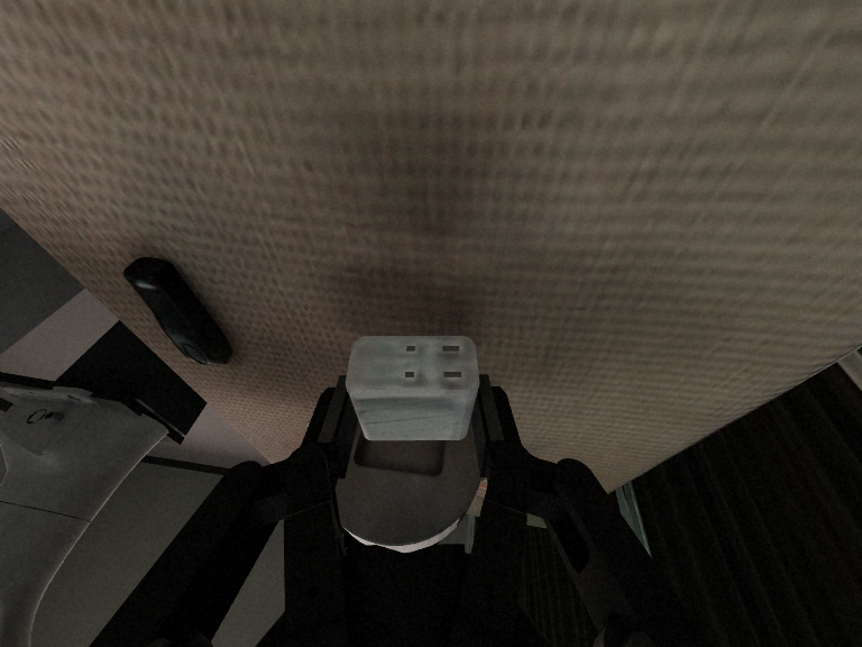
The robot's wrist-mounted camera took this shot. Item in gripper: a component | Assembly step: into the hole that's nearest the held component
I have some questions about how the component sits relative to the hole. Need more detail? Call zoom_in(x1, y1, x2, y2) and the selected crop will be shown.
zoom_in(290, 330, 490, 530)
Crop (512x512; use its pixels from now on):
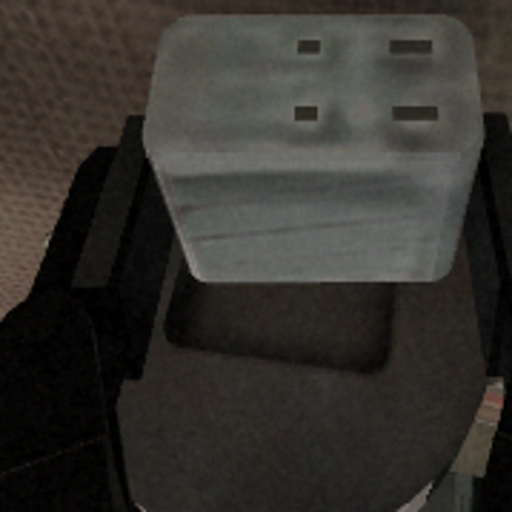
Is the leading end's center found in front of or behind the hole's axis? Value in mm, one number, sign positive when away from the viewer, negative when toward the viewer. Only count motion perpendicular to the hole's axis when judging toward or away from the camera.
-7.4
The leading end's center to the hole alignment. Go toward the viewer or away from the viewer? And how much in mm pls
Away, 7.4 mm
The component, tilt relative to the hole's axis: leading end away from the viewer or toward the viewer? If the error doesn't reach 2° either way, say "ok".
ok
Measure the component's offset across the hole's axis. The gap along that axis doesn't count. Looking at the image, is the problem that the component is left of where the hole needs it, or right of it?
It's right of it.
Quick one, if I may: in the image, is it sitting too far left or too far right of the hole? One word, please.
right
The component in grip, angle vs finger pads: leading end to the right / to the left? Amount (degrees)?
0°
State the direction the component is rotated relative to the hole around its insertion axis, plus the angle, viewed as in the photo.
counterclockwise, 8°
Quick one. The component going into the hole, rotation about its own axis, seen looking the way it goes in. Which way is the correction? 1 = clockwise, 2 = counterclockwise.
1
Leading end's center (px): (322, 217)
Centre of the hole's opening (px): (284, 293)
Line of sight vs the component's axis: 25°
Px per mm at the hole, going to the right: 3.9
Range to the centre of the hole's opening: 22.9 cm
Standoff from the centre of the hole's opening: 57.3 mm
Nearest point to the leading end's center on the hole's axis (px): (269, 190)
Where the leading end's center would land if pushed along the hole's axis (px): (326, 317)
